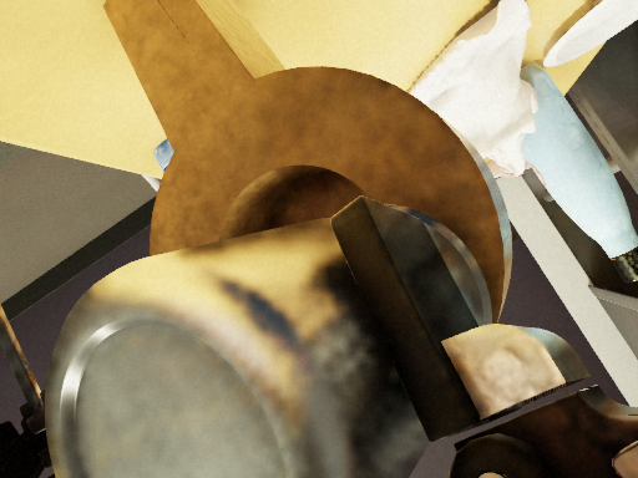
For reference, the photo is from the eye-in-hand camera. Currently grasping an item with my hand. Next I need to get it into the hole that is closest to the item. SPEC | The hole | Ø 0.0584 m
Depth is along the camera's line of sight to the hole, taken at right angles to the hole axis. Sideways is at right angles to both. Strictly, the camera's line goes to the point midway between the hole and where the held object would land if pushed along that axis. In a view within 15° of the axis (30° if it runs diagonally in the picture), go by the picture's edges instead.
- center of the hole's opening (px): x=300, y=263
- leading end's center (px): x=382, y=309
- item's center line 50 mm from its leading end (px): x=289, y=372
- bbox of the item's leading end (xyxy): [290, 203, 492, 411]
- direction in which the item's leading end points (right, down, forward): [0.45, -0.11, 0.88]
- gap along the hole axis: 0.0033 m
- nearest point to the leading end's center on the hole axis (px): x=295, y=265
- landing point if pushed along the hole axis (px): x=385, y=306
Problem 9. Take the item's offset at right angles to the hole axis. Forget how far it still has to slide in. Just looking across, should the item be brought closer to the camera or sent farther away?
farther away
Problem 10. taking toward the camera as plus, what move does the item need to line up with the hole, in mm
-18.6 mm
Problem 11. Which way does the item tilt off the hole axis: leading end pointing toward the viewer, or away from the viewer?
toward
